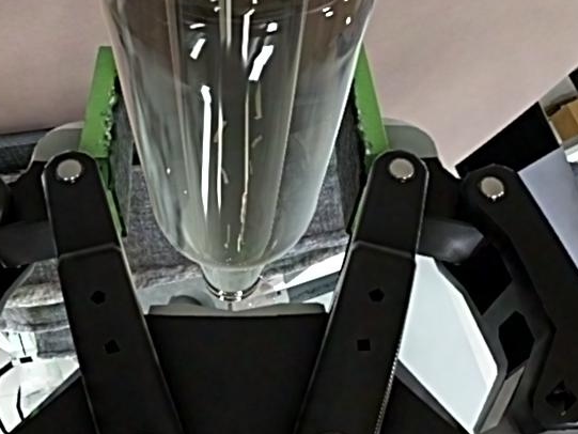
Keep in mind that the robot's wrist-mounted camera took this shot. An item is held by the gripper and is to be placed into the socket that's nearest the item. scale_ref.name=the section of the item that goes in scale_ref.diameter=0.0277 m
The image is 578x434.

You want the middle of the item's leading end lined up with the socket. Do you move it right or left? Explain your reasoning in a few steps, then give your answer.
Leading end at (231, 277), socket at (191, 311)
Gap along the axis ≈ 129.7 mm
Pushed straight in, it lands at (185, 311)
Its miss has a component of 6.4 px left
Scale that way ≈ 1.49 px/mm
Offset = 6.4 / 1.49 = 4.3 mm
=> right

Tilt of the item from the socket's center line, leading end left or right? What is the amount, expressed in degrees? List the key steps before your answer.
Leading end at (231, 277)
50 mm back along its center line: (232, 238)
If it were straight, that would be at (263, 252)
The difference has a component of 29.5 px left
At about 2.56 px/mm, that's 29.5 / 2.56 = 11.5 mm
Its back end leans asin(11.5 / 50) = 13° that way, so its leading end points right
=> 13° right

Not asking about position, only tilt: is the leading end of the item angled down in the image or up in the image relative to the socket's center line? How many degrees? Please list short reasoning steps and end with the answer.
Leading end at (231, 277)
50 mm back along its center line: (232, 238)
If it were straight, that would be at (263, 252)
The difference has a component of 13.4 px up in the image
At about 2.5 px/mm, that's 13.4 / 2.5 = 5.4 mm
Its back end leans asin(5.4 / 50) = 6° that way, so its leading end points down in the image
=> 6° down
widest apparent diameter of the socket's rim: 50 px
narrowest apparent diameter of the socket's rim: 47 px
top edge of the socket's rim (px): (192, 287)
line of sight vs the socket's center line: 12°
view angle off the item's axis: 17°
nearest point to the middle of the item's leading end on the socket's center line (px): (240, 277)
